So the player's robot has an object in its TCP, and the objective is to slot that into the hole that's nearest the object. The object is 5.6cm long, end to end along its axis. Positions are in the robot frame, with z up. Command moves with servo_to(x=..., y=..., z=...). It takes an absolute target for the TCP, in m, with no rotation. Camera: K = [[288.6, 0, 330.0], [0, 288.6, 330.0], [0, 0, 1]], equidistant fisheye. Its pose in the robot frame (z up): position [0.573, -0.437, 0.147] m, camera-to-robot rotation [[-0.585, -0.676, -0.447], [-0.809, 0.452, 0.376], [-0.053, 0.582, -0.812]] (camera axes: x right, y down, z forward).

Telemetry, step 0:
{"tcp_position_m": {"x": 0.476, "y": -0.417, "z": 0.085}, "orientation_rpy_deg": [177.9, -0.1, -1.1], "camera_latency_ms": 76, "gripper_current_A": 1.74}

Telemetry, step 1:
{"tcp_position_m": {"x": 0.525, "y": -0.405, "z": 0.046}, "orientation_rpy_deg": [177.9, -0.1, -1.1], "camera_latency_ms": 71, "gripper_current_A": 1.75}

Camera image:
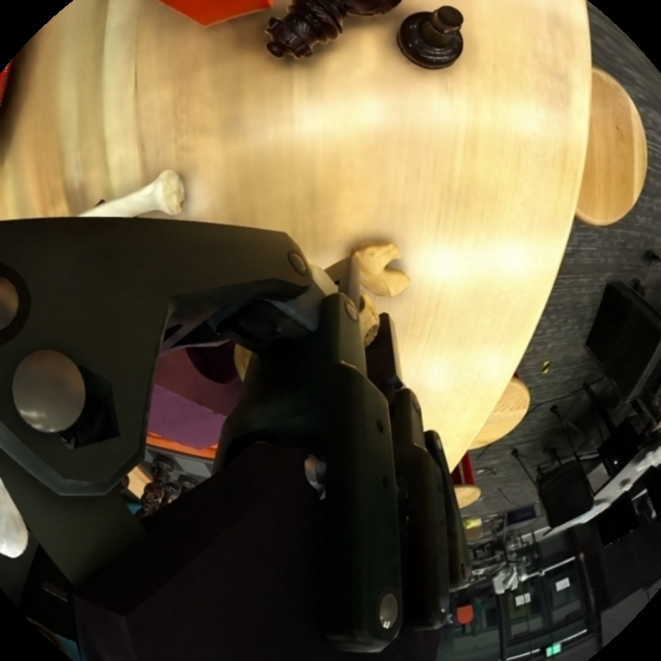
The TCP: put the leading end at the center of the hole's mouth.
servo_to(x=0.543, y=-0.397, z=0.045)
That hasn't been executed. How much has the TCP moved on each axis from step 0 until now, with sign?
{"x": 0.049, "y": 0.012, "z": -0.039}
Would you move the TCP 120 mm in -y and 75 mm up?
servo_to(x=0.525, y=-0.525, z=0.121)
